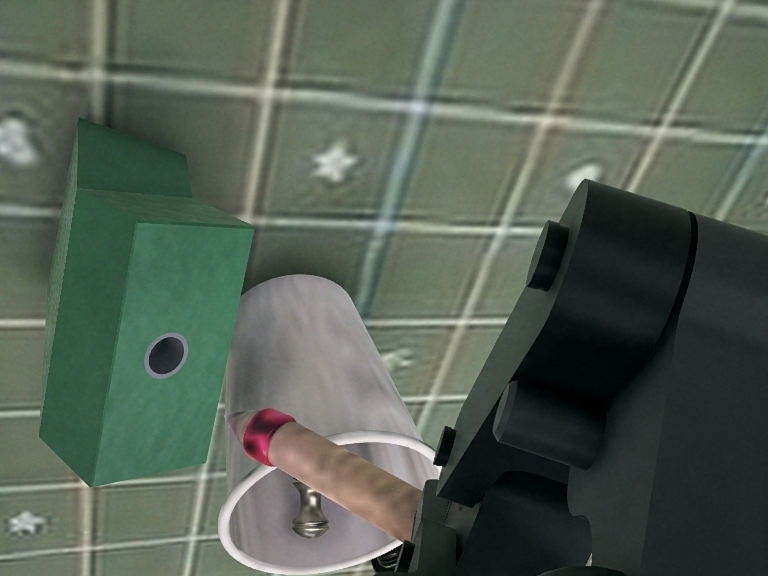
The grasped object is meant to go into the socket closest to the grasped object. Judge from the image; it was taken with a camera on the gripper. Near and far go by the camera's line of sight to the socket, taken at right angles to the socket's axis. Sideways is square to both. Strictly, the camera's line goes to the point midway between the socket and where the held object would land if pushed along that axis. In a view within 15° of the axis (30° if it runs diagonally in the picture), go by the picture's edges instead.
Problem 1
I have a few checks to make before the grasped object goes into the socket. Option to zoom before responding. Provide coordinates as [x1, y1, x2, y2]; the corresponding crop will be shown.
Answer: [80, 250, 380, 550]
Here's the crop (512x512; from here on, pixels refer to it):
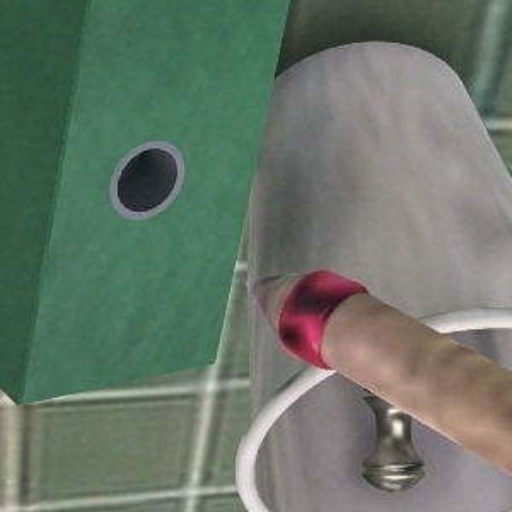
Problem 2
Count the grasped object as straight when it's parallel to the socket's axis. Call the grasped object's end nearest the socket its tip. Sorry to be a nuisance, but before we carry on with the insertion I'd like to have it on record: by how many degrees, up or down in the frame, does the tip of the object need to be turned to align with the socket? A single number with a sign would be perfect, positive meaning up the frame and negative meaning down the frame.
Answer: +5°
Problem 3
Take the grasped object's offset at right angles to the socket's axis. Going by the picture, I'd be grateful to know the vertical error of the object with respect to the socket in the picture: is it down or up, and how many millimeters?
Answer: Down, 3.4 mm
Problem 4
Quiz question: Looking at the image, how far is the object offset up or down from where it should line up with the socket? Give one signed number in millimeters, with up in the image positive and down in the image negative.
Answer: -3.4 mm
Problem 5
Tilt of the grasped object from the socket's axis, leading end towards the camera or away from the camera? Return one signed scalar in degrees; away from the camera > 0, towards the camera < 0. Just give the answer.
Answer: -4
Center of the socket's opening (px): (147, 180)
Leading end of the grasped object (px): (248, 281)
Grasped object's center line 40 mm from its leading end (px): (470, 403)
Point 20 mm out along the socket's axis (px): (223, 233)
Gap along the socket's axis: 29.3 mm
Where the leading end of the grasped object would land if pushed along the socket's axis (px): (135, 199)
